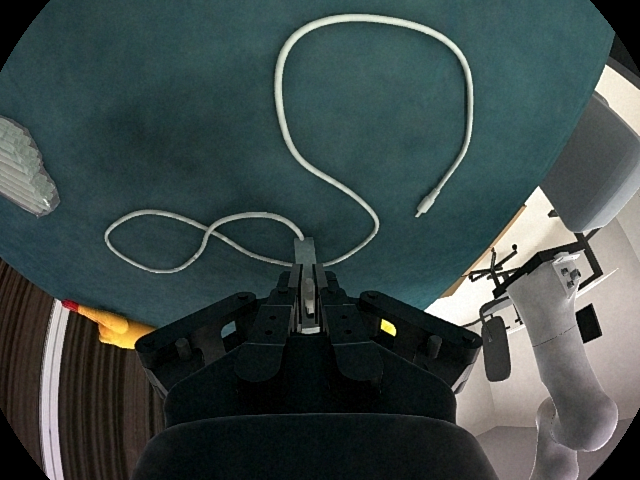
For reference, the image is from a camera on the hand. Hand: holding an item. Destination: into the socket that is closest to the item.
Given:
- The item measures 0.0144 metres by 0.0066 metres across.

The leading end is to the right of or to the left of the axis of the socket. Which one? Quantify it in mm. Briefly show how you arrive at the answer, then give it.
Leading end at [309, 305], socket at [311, 306]
Gap along the axis ≈ 3.7 mm
Pushed straight in, it lands at [309, 306]
Its miss has a component of 2.2 px to the left
Scale that way ≈ 1.43 px/mm
Offset = 2.2 / 1.43 = 1.5 mm
Answer: 1.5 mm left
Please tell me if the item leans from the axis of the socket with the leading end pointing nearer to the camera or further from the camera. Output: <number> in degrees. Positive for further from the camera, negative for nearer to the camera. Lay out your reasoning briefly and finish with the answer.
Leading end at [309, 305]
30 mm back along its center line: [309, 286]
If it were straight, that would be at [308, 287]
The difference has a component of 1.4 px further from the camera
At about 1.58 px/mm, that's 1.4 / 1.58 = 0.9 mm
Its tail end leans asin(0.9 / 30) = 2° that way, so its leading end points nearer to the camera
Answer: -2
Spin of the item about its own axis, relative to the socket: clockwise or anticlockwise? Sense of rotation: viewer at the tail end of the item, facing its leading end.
anticlockwise
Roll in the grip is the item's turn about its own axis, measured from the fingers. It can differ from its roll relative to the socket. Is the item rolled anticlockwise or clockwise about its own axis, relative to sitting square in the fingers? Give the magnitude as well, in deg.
13° anticlockwise
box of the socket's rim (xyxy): [304, 296, 318, 317]
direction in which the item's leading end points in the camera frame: [-0.04, 0.59, 0.81]
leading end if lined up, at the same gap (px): [311, 305]
